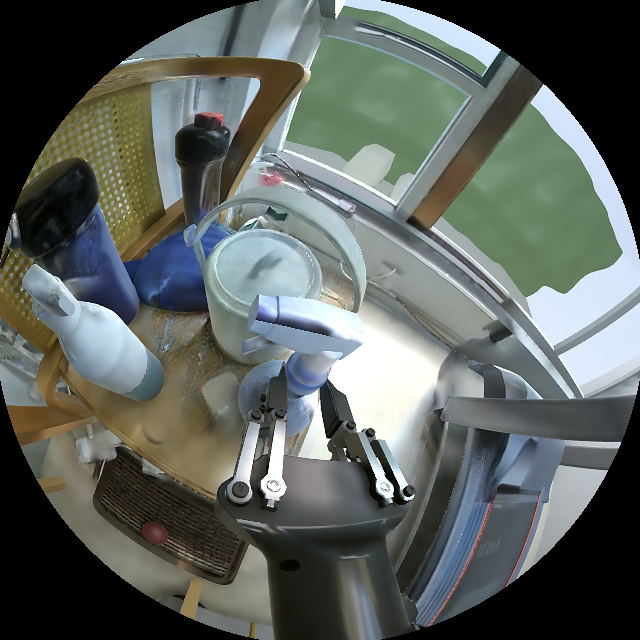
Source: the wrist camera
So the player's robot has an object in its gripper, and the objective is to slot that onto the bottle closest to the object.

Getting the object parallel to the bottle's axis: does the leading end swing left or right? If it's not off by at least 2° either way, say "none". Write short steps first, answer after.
Leading end at x=301, y=376
50 mm back along its center line: x=329, y=343
If it were straight, that would be at x=322, y=356
The difference has a component of 7.9 px right
At about 1.57 px/mm, that's 7.9 / 1.57 = 5.0 mm
Its tail end leans asin(5.0 / 50) = 6° that way, so its leading end points left
Answer: Right
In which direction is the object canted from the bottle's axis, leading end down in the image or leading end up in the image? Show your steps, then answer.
Leading end at x=301, y=376
50 mm back along its center line: x=329, y=343
If it were straight, that would be at x=322, y=356
The difference has a component of 14.5 px up in the image
At about 1.53 px/mm, that's 14.5 / 1.53 = 9.5 mm
Its tail end leans asin(9.5 / 50) = 11° that way, so its leading end points down in the image
Answer: Down
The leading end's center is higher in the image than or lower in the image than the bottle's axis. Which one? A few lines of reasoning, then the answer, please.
Leading end at x=301, y=376, bottle at x=293, y=383
Gap along the axis ≈ 5.3 mm
Pushed straight on, it lands at x=300, y=377
Its miss has a component of 6.4 px up in the image
Scale that way ≈ 1.19 px/mm
Offset = 6.4 / 1.19 = 5.4 mm
Answer: Higher
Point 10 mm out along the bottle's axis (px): x=296, y=380
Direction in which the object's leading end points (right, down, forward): [-0.40, 0.60, 0.69]
